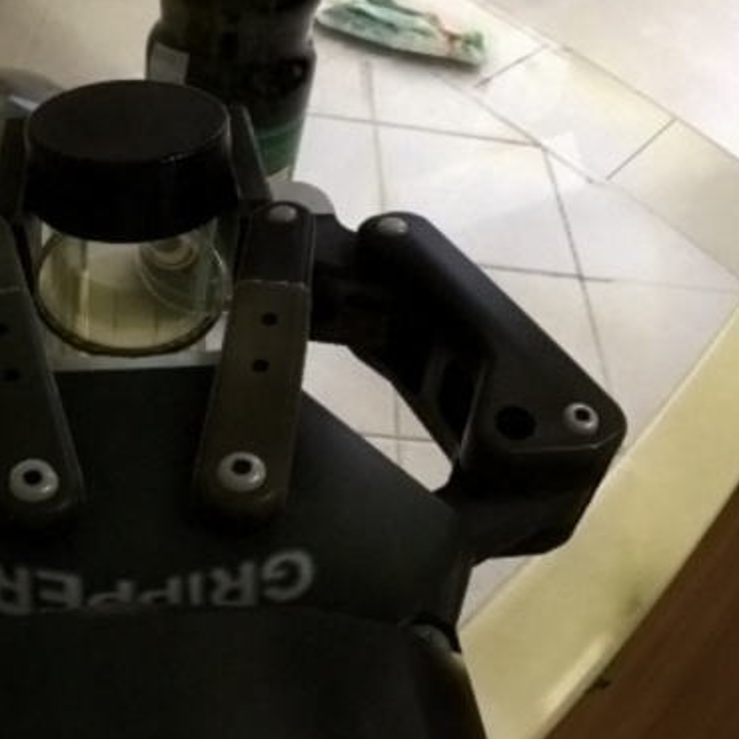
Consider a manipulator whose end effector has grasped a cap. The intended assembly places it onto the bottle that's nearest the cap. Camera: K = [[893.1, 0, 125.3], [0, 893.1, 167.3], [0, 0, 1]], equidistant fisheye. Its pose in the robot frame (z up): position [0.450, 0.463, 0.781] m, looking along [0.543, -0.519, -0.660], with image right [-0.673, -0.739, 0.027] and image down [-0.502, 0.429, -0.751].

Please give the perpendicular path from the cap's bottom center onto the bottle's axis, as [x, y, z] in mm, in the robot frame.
[-0.5, -0.4, 0.0]
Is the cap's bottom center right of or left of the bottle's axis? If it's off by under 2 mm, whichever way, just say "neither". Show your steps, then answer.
Bottom at (130, 189), bottle at (131, 232)
Gap along the axis ≈ 12.0 mm
Pushed straight on, it lands at (128, 231)
Its miss has a component of 2.9 px left
Scale that way ≈ 4.8 px/mm
Offset = 2.9 / 4.8 = 0.6 mm
=> neither
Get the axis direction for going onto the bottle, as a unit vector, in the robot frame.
[0.00, 0.00, -1.00]
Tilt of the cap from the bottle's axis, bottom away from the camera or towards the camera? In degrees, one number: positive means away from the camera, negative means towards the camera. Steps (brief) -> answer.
If it were straight, the cap would be seen about 47° from end-on
It's seen about 61° from end-on
Its tail end leans 61 - 47 = 14° away from the camera, so its bottom points towards the camera
=> -14
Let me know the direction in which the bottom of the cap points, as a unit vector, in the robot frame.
[-0.22, 0.11, -0.97]
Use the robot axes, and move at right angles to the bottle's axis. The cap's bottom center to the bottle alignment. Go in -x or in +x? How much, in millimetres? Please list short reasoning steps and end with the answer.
Move right ≈ 0.6 mm, along [-0.70, -0.72, 0.00]
Move away from the camera ≈ -0.1 mm, along [0.72, -0.70, 0.00]
x: 0.6 × -0.7 + -0.1 × 0.72 = -0.5 mm
=> -x, 0.5 mm
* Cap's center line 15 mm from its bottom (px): (127, 121)
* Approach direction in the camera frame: [-0.03, 0.75, 0.66]
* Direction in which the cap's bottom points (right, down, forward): [0.04, 0.88, 0.47]
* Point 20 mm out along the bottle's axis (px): (134, 159)
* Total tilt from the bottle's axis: 14°
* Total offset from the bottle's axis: 0.6 mm
